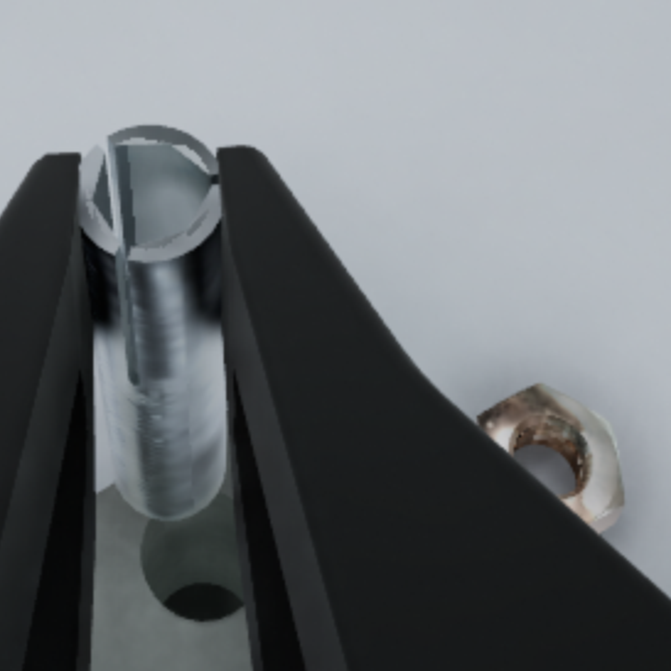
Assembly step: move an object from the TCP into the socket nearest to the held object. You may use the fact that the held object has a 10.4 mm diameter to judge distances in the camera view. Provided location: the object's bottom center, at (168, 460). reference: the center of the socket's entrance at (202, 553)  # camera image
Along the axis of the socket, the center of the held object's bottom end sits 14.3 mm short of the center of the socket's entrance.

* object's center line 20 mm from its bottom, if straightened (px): (162, 363)
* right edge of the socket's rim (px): (264, 551)
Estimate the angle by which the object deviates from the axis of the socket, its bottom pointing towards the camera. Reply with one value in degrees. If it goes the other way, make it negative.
0.0
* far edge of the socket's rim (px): (199, 488)
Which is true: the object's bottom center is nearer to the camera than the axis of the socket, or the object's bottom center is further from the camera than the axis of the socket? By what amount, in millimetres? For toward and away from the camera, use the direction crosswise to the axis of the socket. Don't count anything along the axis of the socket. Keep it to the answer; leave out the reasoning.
3 mm further
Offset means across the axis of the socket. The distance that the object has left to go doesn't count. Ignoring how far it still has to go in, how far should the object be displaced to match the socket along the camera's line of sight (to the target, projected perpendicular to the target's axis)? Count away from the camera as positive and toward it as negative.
-3 mm
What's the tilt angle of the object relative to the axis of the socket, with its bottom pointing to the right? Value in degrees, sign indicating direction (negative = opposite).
0.3
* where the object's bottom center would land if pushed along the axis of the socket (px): (172, 517)
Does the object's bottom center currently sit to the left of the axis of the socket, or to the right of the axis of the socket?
left
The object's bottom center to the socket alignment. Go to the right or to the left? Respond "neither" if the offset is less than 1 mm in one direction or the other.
right
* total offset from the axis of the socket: 4 mm
